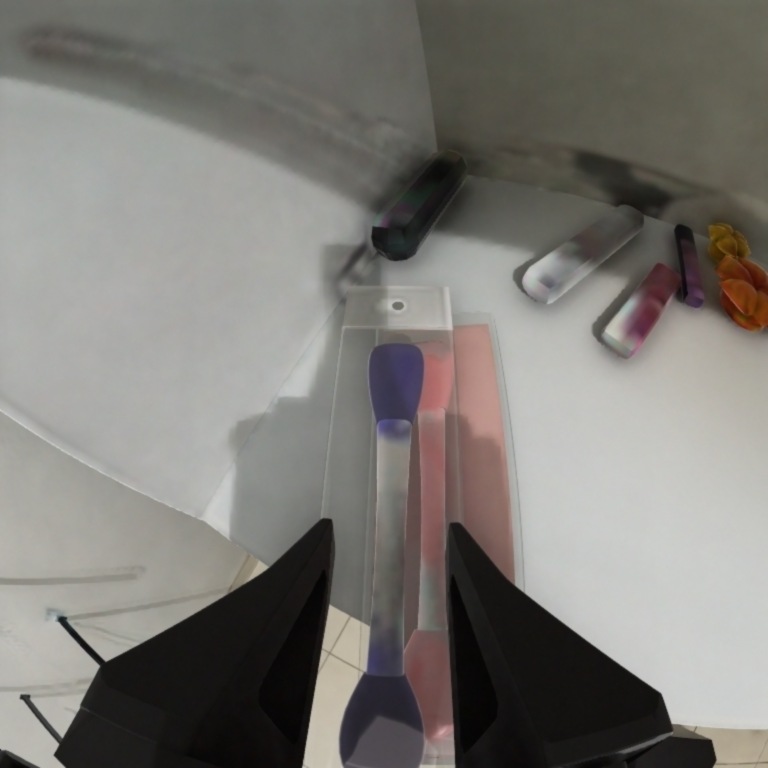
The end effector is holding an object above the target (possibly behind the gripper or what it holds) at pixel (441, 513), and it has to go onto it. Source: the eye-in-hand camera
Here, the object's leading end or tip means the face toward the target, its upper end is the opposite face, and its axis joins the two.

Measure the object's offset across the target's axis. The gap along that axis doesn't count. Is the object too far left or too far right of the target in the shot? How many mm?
Left, 15.1 mm

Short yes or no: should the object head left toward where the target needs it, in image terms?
No

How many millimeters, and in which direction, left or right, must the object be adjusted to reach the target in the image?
15.1 mm, right

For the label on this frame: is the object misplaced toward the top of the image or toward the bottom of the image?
Bottom

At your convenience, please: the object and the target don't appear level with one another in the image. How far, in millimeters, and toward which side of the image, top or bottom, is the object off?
Toward the bottom, 0.7 mm

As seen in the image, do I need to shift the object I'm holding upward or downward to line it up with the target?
upward

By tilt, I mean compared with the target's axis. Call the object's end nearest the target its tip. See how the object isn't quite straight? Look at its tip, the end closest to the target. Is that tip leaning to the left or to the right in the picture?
Left
